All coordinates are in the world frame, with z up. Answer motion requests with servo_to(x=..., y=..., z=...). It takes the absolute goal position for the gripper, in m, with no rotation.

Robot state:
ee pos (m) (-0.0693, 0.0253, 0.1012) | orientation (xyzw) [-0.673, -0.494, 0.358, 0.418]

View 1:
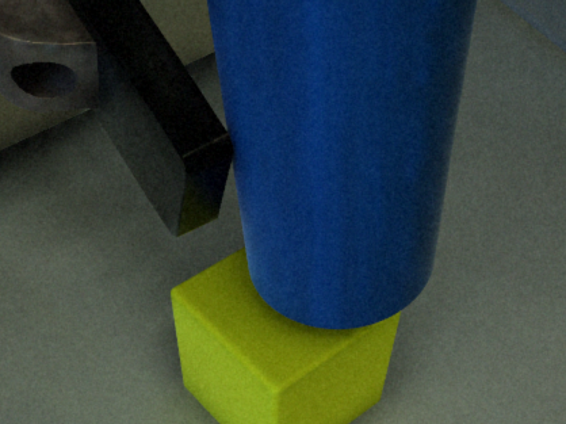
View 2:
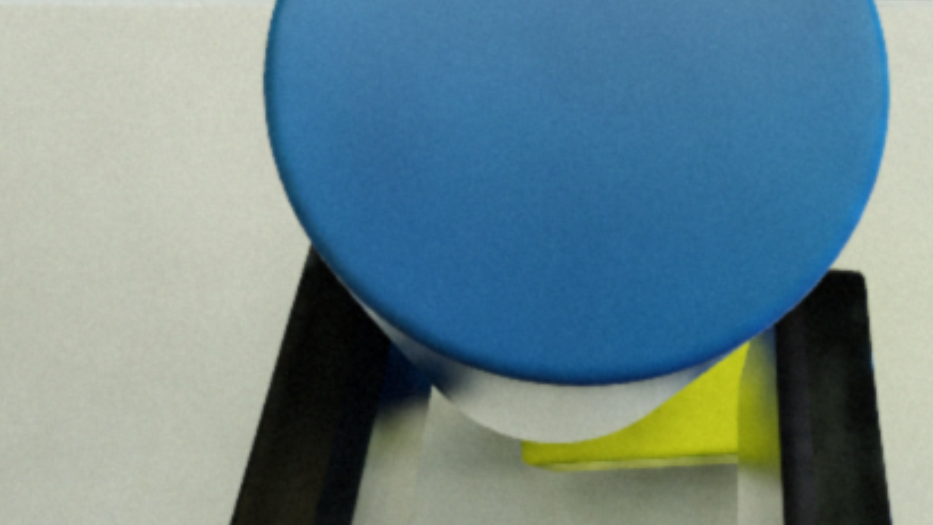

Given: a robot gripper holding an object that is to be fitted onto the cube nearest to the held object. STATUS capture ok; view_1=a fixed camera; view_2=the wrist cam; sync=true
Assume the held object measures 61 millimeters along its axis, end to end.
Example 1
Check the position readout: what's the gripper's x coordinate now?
-0.0693 m
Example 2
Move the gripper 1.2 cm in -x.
servo_to(x=-0.0813, y=0.0253, z=0.1012)
